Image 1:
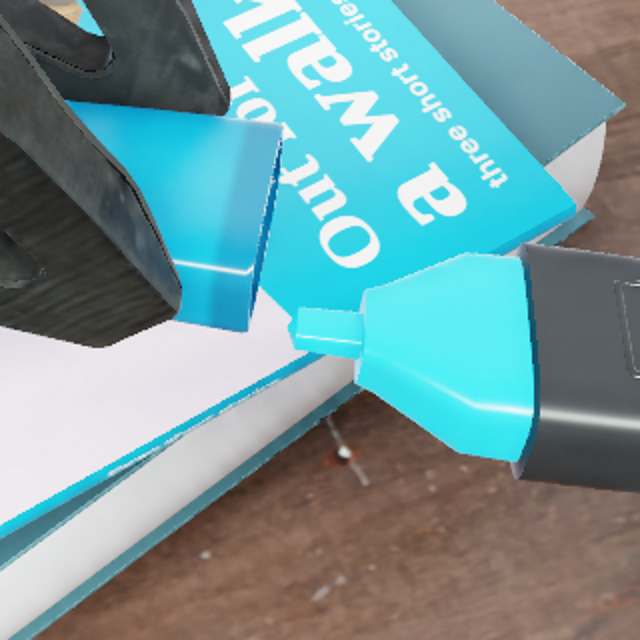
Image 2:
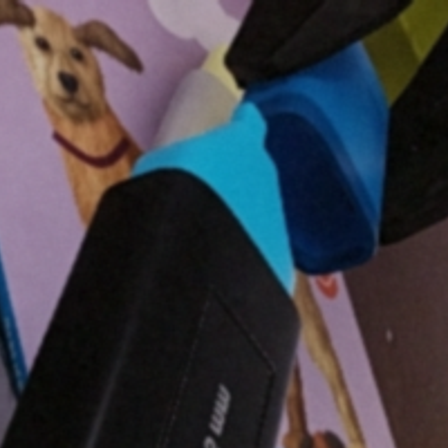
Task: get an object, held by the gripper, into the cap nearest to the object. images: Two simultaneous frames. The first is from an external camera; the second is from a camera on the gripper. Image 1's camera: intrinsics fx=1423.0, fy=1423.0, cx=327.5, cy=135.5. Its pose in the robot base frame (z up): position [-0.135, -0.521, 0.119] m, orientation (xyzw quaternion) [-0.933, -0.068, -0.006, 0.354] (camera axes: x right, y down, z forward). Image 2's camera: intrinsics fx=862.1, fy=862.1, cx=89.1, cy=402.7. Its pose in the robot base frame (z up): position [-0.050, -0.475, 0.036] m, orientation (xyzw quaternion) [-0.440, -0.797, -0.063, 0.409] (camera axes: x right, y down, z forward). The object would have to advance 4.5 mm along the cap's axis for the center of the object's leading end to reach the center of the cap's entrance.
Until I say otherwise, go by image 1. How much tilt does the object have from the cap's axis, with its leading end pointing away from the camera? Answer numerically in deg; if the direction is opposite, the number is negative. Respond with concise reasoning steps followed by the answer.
Leading end at x=286, y=326
30 mm back along its center line: x=559, y=361
If it were straight, that would be at x=564, y=368
The difference has a component of 4.3 px away from the camera
At about 1.52 px/mm, that's 4.3 / 1.52 = 2.8 mm
Its tail end leans asin(2.8 / 30) = 5° that way, so its leading end points towards the camera
So: -5
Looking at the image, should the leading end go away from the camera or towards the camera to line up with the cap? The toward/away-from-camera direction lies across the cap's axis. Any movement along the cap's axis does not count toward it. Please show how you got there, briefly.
Image 1: leading end at x=286, y=326, cap at x=266, y=225
Image 2: leading end at x=252, y=113, cap at x=301, y=200
Let g be the gap along the axis, d the offset away from image 1's camera, and s the offset downward in image 1
s ≈ 10.9 mm
In image 1 it looks 3.8 mm out along the axis: 1.0 g + 0.06 d = 3.8
In image 2 it looks -8.8 mm out along the axis: 0.61 g + 0.77 d - 0.16 s = -8.8
Solving: g = 4.6 mm, d = -12.8 mm
So: away
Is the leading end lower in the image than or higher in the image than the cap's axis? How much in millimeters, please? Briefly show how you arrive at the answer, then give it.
Leading end at x=286, y=326, cap at x=266, y=225
Gap along the axis ≈ 4.5 mm
Pushed straight in, it lands at x=245, y=320
Its miss has a component of 97.6 px down in the image
Scale that way ≈ 8.96 px/mm
Offset = 97.6 / 8.96 = 10.9 mm
So: 10.9 mm lower
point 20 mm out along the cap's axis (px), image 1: x=435, y=249
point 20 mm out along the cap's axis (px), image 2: x=277, y=302
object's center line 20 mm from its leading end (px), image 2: x=216, y=232
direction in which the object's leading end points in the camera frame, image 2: [0.29, -0.81, 0.51]
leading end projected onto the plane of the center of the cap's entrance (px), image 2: x=259, y=93
